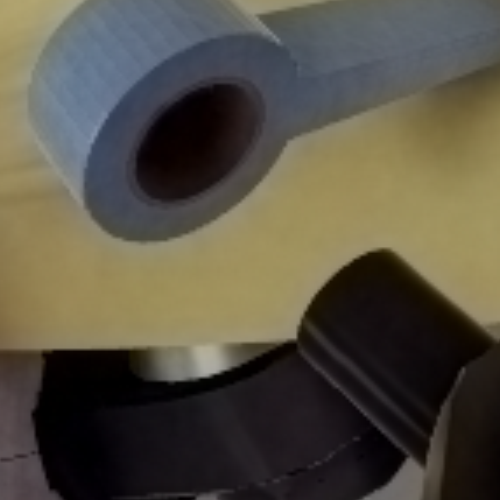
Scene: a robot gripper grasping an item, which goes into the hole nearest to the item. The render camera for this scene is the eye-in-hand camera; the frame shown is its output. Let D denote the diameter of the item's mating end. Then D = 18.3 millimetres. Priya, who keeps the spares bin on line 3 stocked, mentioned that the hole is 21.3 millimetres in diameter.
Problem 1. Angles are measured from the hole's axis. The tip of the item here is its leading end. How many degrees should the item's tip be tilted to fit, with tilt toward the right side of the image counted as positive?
3°

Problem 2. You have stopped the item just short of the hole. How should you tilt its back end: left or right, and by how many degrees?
Left, 3°

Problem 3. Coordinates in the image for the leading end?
[348, 301]

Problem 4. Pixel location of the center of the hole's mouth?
[197, 144]

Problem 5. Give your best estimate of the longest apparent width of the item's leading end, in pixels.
139 px

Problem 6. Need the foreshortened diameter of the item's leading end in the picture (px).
60 px

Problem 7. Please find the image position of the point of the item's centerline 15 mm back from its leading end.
[429, 375]

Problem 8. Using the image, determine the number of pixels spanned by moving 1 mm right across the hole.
6.8

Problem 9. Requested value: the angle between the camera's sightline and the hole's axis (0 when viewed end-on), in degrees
53°

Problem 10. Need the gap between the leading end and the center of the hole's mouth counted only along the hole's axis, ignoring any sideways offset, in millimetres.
34 mm

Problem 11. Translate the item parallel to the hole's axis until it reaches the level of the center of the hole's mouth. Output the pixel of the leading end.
[205, 146]
